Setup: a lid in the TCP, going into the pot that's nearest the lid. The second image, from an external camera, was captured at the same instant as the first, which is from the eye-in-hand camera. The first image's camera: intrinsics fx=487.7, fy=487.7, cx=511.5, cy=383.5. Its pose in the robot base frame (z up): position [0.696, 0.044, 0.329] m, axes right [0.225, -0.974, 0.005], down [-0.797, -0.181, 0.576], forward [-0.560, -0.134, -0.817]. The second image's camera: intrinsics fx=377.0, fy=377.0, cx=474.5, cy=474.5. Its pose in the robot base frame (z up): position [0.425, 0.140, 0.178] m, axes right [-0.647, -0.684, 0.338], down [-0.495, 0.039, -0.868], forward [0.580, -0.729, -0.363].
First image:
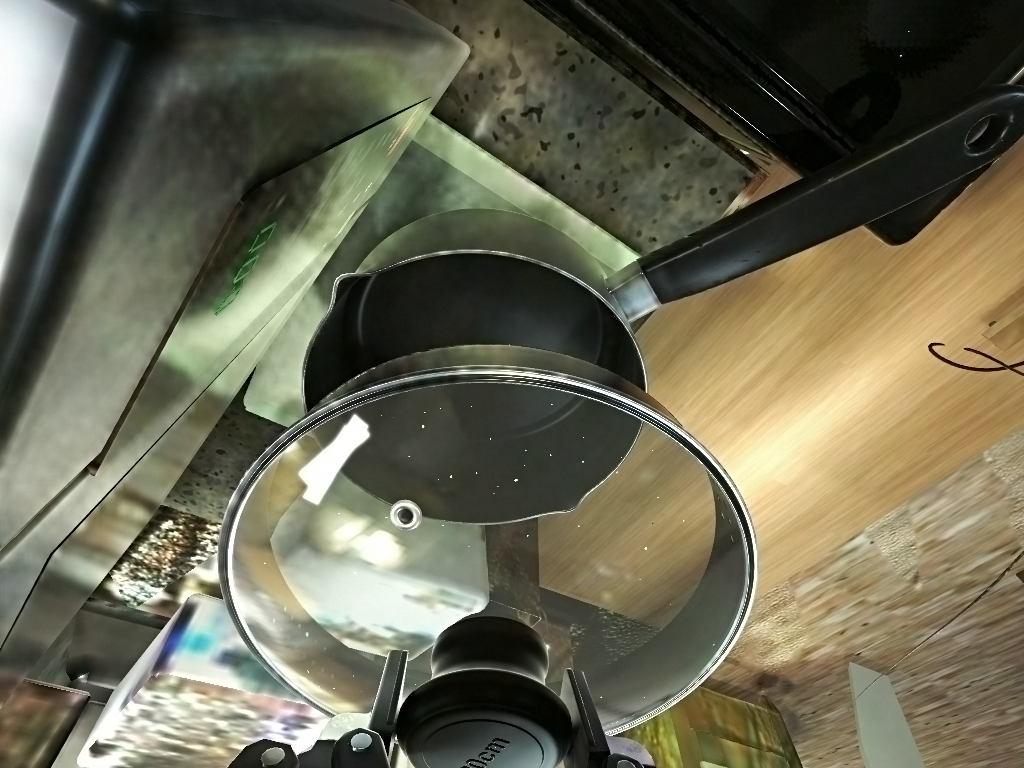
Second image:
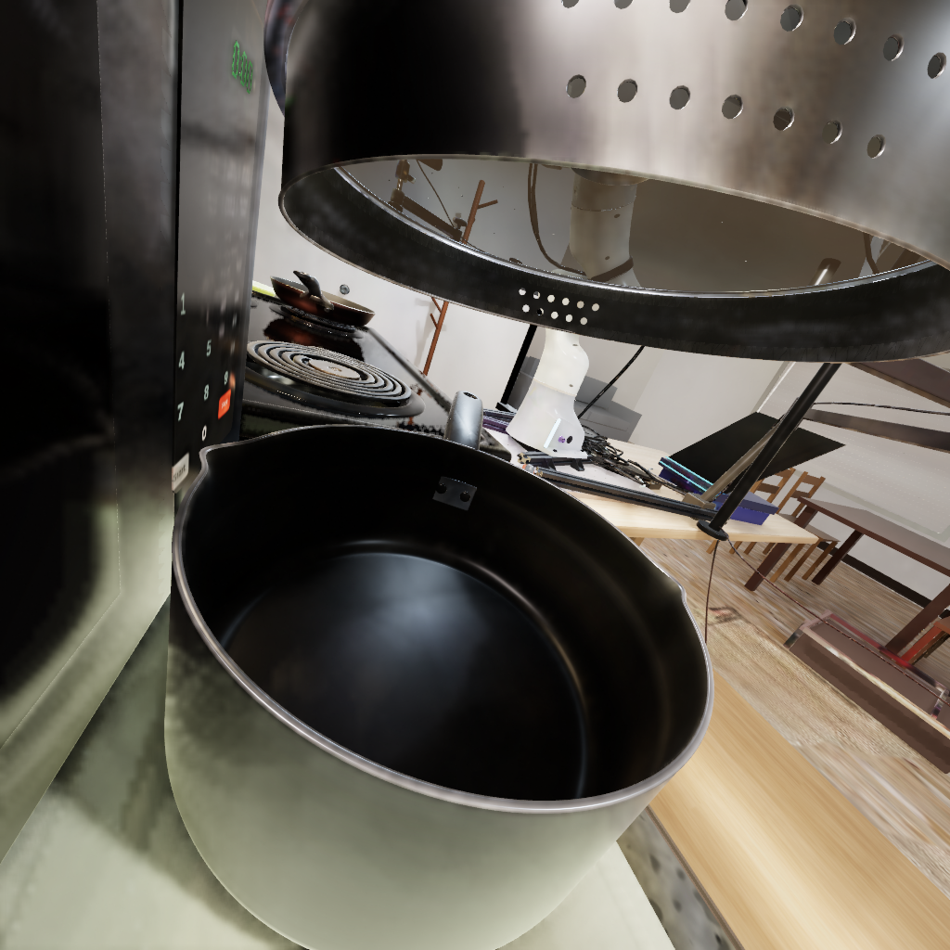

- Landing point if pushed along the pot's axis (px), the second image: (486,519)
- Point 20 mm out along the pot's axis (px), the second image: (487,485)
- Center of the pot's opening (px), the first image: (478,413)
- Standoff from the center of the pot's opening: 95.7 mm
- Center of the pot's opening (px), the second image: (471,524)
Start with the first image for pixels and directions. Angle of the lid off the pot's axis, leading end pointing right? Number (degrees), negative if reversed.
1
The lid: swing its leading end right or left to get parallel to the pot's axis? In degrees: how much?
1 degree left
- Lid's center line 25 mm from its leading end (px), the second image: (597,232)
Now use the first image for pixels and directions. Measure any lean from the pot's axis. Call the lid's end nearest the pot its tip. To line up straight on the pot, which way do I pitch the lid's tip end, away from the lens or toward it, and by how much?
Toward the lens, 9°
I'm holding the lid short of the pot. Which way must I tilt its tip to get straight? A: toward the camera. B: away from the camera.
A
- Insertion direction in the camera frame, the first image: [-0.01, -0.58, 0.82]
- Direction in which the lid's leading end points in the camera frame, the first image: [0.00, -0.44, 0.90]
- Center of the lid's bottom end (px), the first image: (493,549)
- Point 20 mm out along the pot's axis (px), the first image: (476,435)
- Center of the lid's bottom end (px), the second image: (576,307)
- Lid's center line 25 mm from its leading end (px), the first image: (491,596)
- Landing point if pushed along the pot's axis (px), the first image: (497,414)
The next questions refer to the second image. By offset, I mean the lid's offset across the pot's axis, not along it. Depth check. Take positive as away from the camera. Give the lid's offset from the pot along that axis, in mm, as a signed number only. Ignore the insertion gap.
+10.6
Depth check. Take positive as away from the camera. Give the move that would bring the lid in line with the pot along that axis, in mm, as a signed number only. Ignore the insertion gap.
-10.6
